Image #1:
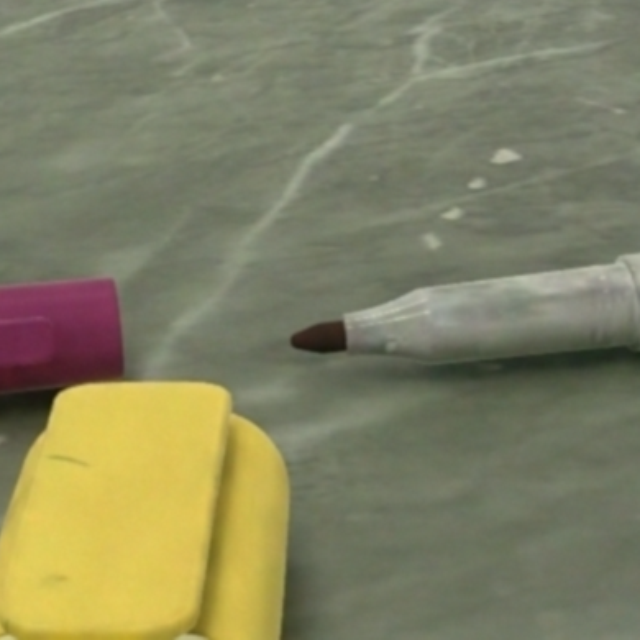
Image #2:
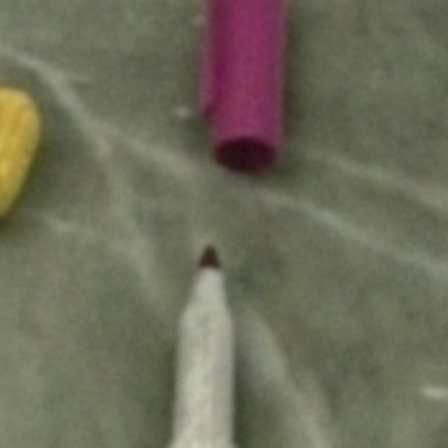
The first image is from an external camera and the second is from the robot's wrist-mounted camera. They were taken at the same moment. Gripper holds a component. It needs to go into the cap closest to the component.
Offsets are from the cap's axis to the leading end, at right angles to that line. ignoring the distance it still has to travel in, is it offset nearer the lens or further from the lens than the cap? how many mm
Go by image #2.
further from the lens, 1 mm
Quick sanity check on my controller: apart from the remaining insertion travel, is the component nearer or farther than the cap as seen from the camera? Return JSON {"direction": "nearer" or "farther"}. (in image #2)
{"direction": "farther"}
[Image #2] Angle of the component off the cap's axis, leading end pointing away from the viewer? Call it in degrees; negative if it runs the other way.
+1
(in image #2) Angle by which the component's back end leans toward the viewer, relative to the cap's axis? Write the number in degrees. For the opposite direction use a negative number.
+1
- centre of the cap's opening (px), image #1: [118, 328]
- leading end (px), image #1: [290, 341]
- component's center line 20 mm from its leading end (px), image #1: [482, 320]
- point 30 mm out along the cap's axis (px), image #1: [402, 299]
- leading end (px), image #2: [210, 245]
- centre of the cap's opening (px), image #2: [245, 155]
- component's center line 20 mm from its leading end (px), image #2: [205, 356]
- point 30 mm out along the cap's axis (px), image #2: [240, 312]
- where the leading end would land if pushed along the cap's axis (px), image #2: [214, 159]
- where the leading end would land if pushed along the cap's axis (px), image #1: [124, 358]
